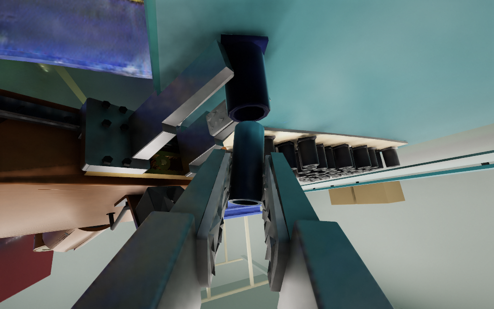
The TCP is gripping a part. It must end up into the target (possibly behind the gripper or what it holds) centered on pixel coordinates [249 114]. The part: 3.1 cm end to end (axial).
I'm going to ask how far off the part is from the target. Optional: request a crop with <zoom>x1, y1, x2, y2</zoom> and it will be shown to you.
<zoom>160, 90, 320, 250</zoom>
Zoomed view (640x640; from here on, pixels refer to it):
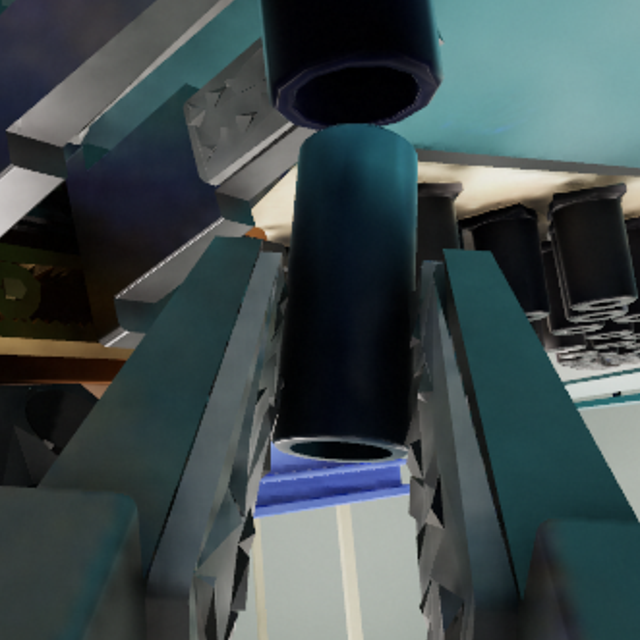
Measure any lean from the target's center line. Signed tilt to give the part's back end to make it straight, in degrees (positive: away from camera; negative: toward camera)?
+11°
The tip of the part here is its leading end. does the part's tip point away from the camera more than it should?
yes
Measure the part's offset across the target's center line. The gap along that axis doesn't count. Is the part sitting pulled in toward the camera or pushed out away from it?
Pulled in toward the camera, 1.1 mm.
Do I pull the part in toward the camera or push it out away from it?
Push it out away from the camera, 1.1 mm.
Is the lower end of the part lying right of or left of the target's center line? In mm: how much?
left, 0.5 mm
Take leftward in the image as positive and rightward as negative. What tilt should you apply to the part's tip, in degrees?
8°
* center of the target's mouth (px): (356,98)
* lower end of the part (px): (358,154)
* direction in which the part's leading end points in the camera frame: [0.06, -0.91, 0.41]
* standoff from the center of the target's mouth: 7.0 mm
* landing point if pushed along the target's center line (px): (351,94)
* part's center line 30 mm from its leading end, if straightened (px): (390,444)
